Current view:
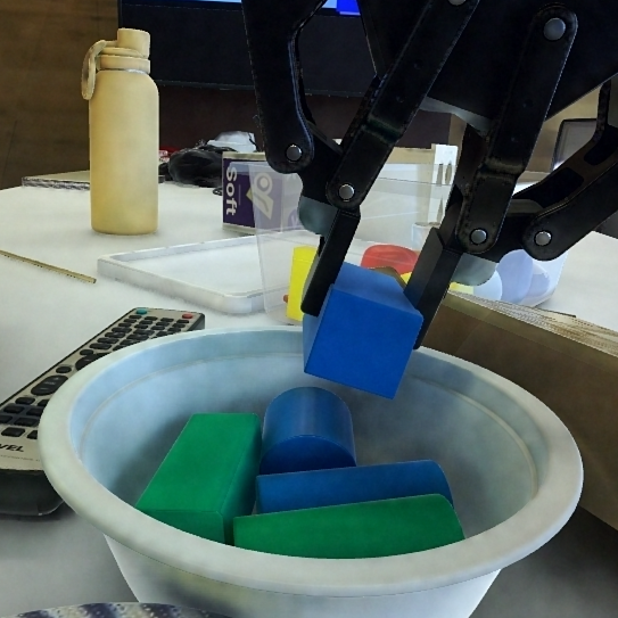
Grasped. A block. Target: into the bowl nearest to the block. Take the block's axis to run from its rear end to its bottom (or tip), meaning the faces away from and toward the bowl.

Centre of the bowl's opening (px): (309, 404)
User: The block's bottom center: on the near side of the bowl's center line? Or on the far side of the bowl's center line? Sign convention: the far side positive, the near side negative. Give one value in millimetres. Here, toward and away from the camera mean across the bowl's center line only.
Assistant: +35.7
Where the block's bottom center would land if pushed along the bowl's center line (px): (340, 365)
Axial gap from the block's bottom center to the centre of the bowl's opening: 4.0 mm
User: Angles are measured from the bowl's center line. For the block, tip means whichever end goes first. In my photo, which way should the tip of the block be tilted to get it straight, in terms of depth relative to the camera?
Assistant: Away from the camera
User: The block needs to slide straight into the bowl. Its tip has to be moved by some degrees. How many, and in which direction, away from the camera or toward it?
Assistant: 2 degrees, away from the camera.
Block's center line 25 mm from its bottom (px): (364, 292)
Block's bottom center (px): (341, 355)
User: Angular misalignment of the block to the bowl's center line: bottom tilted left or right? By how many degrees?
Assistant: Left, 14°
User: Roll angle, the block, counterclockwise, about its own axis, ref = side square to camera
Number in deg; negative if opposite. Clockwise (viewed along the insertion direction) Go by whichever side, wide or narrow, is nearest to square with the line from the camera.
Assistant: +10
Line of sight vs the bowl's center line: 65°
